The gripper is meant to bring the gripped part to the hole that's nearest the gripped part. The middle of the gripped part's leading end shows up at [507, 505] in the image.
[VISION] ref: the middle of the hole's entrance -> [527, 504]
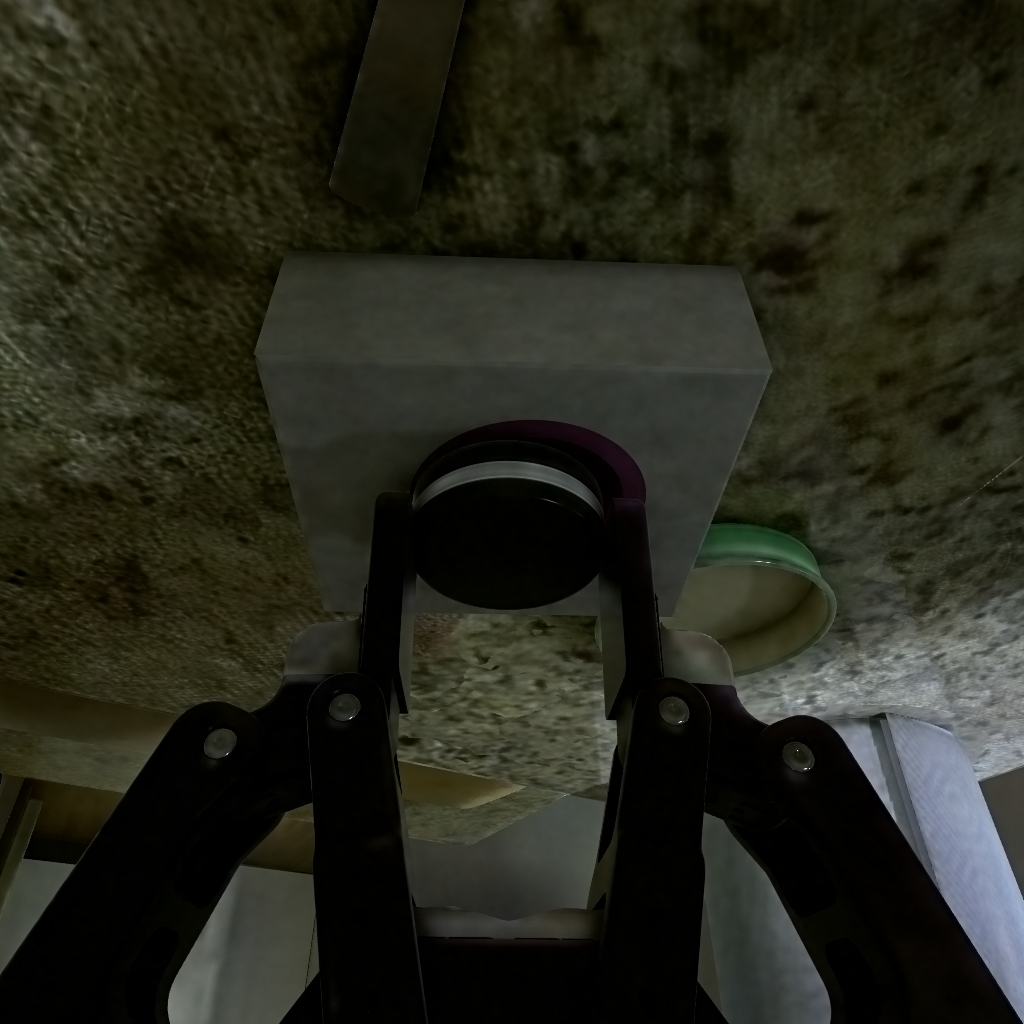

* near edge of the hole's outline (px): [527, 437]
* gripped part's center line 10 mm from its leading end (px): [507, 542]
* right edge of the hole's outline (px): [623, 502]
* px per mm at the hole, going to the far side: 2.9
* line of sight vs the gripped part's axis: 50°
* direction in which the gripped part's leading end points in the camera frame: [0.00, -0.77, 0.64]
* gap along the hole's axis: 2.4 mm
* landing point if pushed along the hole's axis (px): [507, 496]
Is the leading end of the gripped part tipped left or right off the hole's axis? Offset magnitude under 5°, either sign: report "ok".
ok
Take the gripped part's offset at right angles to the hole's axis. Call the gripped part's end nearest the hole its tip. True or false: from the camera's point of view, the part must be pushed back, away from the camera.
True
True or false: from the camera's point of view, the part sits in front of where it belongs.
True
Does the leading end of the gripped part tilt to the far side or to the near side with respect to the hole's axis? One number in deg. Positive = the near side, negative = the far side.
-1
